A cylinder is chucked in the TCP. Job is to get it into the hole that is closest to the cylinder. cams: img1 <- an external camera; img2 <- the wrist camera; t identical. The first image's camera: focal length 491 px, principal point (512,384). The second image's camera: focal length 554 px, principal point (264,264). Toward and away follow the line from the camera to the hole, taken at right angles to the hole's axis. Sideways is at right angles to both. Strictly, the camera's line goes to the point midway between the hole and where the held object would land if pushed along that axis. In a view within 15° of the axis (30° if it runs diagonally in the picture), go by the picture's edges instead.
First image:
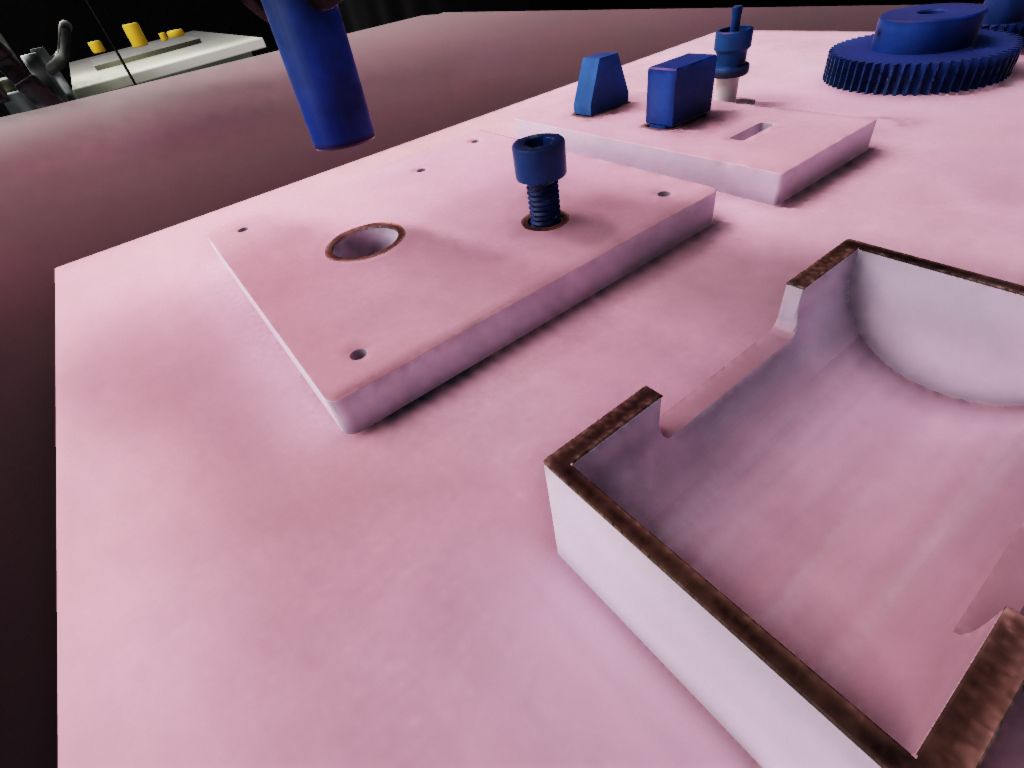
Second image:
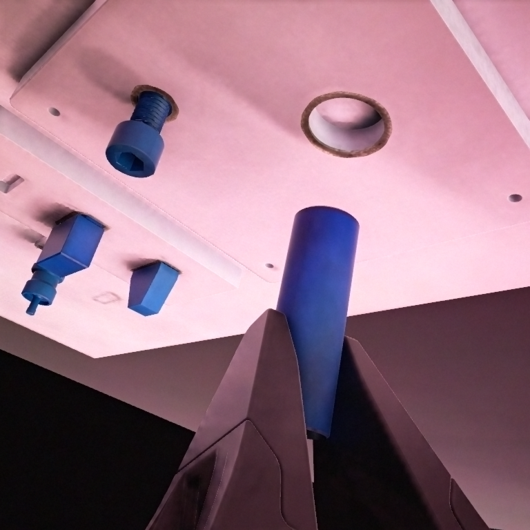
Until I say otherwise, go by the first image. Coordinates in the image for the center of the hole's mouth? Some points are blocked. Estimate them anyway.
(365,241)

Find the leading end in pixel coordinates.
(346,143)

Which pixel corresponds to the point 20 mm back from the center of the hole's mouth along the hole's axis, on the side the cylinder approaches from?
(337,166)

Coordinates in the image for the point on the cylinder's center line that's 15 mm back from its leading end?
(323,74)

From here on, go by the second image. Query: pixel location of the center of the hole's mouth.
(345,126)

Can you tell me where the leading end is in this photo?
(326,221)

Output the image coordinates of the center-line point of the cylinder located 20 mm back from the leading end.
(313,299)

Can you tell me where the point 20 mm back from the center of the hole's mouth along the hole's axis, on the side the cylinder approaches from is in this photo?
(333,191)

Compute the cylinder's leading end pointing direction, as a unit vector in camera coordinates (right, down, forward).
[0.19, -0.89, 0.40]

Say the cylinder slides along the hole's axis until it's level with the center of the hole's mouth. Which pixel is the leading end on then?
(340,149)

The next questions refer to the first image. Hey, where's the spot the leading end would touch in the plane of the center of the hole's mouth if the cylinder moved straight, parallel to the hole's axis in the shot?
(375,227)

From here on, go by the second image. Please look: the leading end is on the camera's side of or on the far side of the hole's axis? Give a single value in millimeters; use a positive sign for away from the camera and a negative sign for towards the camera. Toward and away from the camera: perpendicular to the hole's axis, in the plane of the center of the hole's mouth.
8.4

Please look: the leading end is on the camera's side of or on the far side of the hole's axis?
far side

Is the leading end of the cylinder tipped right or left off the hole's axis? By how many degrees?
1 degree left

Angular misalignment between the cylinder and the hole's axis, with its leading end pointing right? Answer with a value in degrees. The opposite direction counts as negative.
-1

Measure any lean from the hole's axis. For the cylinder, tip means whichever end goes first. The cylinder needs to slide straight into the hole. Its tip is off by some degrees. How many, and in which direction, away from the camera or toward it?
4 degrees, toward the camera.

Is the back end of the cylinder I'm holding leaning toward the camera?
No.
